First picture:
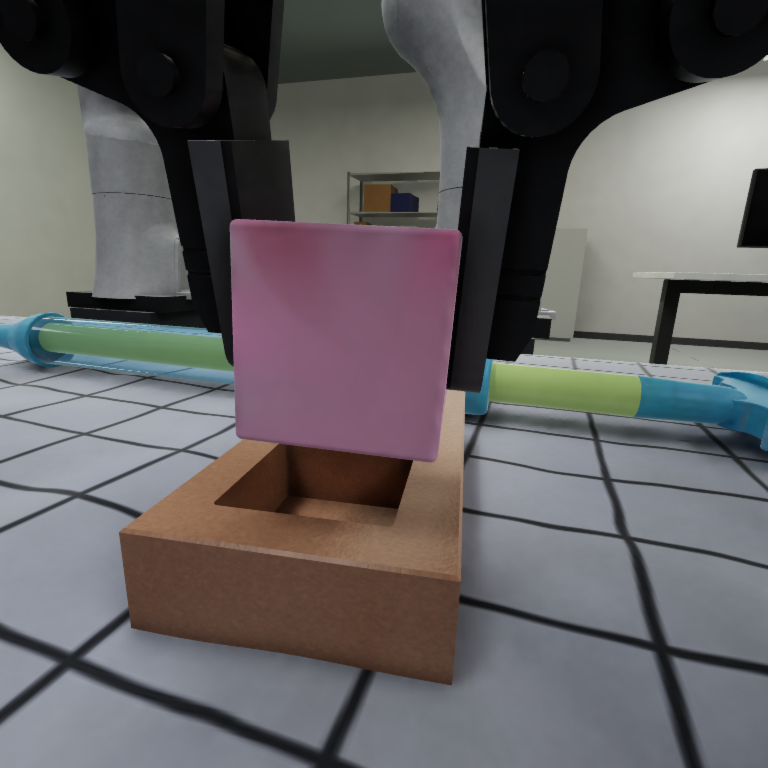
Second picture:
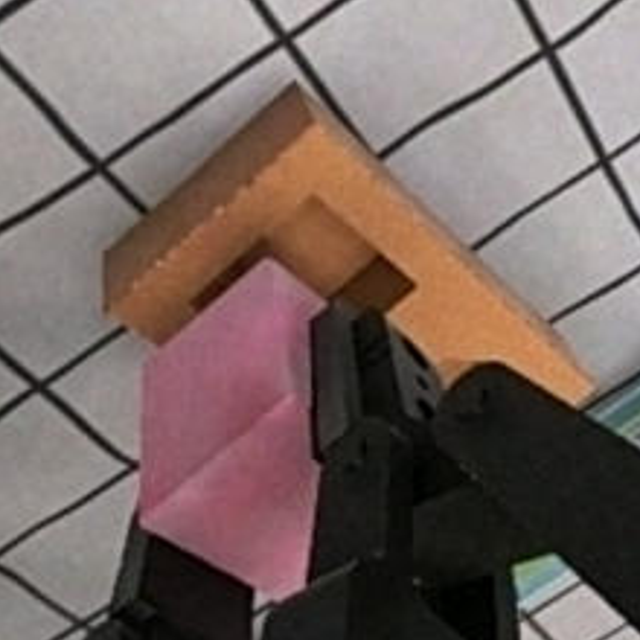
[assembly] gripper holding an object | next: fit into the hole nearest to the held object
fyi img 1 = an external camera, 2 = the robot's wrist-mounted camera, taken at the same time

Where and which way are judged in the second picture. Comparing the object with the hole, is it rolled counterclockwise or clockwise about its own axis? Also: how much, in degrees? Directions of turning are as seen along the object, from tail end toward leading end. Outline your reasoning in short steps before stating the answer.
Across its leading end, its midline runs from (204, 407) to (330, 303)
Matched to the hole, that would run from (203, 406) to (330, 303)
So it's rolled about 1° counterclockwise
Answer: Counterclockwise, 1°
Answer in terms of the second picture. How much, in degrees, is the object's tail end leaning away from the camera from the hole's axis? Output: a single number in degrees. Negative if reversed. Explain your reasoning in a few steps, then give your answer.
If it were straight, the object would be seen about 44° from end-on
It's seen about 43° from end-on
Its tail end leans 44 - 43 = 1° towards the camera, so its leading end points away from the camera
Answer: -1
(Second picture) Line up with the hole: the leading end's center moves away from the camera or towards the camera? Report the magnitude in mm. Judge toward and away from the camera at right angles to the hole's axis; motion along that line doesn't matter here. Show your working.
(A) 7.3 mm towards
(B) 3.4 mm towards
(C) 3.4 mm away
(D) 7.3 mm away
The second picture: leading end at (266, 355), hole at (306, 294)
The first picture: leading end at (357, 415), hole at (329, 473)
Let g be the gap along the axis, d the offset away from the second picture's camera, and s the offset to the right in the second picture
s ≈ -11.3 mm
In the second picture it looks 8.4 mm out along the axis: 0.66 g + 0.75 d + 0.03 s = 8.4
In the first picture it looks 10.9 mm out along the axis: 0.9 g + 0.3 d + 0.31 s = 10.9
Solving: g = 17.2 mm, d = -3.4 mm
Answer: C
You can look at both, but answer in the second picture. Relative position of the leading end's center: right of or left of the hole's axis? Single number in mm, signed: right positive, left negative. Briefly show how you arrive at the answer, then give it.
Leading end at (266, 355), hole at (306, 294)
Gap along the axis ≈ 17.1 mm
Pushed straight in, it lands at (252, 299)
Its miss has a component of 53.4 px left
Scale that way ≈ 4.74 px/mm
Offset = 53.4 / 4.74 = 11.3 mm
Answer: -11.3
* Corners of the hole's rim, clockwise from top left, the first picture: (211, 504), (286, 436), (416, 449), (393, 527)
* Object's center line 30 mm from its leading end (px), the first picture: (364, 256)
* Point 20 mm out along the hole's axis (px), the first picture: (329, 387)
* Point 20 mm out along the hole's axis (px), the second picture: (328, 360)
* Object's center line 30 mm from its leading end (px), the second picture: (289, 486)
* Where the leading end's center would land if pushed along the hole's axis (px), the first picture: (355, 494)
